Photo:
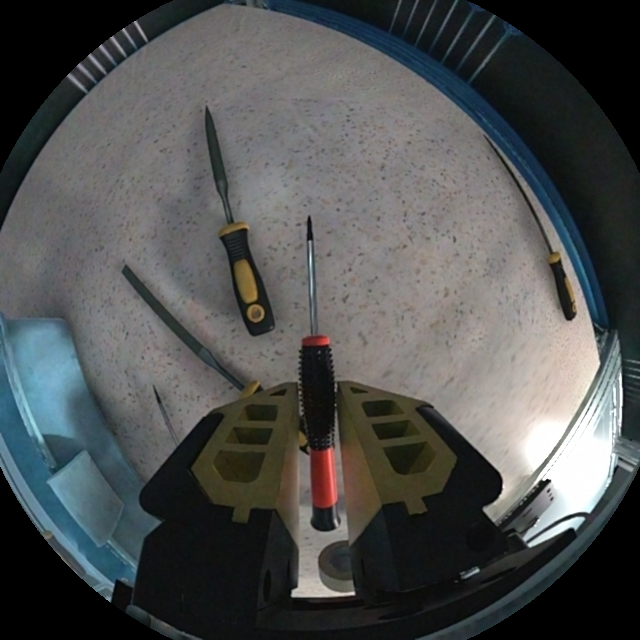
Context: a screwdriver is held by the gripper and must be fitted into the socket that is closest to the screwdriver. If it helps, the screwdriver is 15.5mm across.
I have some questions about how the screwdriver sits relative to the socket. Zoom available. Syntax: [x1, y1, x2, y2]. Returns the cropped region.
[240, 440, 400, 600]
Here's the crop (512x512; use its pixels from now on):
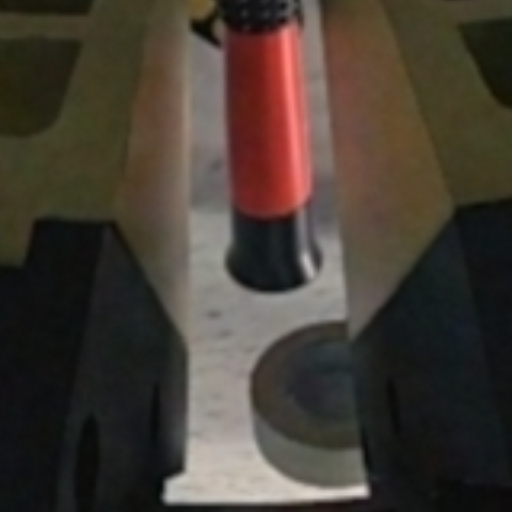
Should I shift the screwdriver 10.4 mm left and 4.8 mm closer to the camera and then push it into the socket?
No. That move goes the wrong way. Swing the screwdriver's rear end 4° closer to the camera, pivoting on its leading end. Shift the screwdriver 10.4 mm right and 4.8 mm closer to the camera. Then guide it straight in.
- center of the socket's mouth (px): (339, 381)
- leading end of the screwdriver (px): (274, 266)
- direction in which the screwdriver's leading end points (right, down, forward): [0.05, 1.00, -0.02]
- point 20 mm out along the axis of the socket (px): (341, 327)
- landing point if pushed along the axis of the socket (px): (279, 363)
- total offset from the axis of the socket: 11.5 mm
